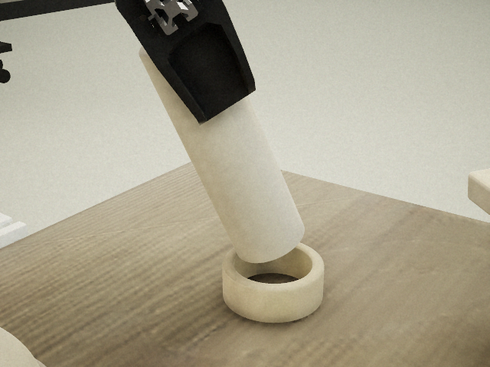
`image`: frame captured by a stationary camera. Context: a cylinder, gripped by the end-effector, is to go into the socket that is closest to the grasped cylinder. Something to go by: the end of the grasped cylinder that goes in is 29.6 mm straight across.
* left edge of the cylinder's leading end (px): [236, 248]

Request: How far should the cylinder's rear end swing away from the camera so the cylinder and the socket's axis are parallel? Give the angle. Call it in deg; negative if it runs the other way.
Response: 7.5
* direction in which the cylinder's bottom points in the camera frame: [0.36, 0.81, 0.47]
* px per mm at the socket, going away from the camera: 1.3
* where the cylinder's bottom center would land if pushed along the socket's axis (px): [269, 257]
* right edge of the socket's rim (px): [313, 262]
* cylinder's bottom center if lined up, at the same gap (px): [273, 242]
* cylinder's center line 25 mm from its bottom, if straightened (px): [271, 182]
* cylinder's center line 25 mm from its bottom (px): [248, 189]
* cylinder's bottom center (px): [270, 239]
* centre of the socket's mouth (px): [273, 261]

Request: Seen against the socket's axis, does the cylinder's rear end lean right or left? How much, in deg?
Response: left, 20.6°

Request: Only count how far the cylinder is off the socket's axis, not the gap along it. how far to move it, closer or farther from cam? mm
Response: closer, 3.0 mm

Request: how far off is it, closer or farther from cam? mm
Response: farther, 3.0 mm
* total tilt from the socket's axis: 21.9°
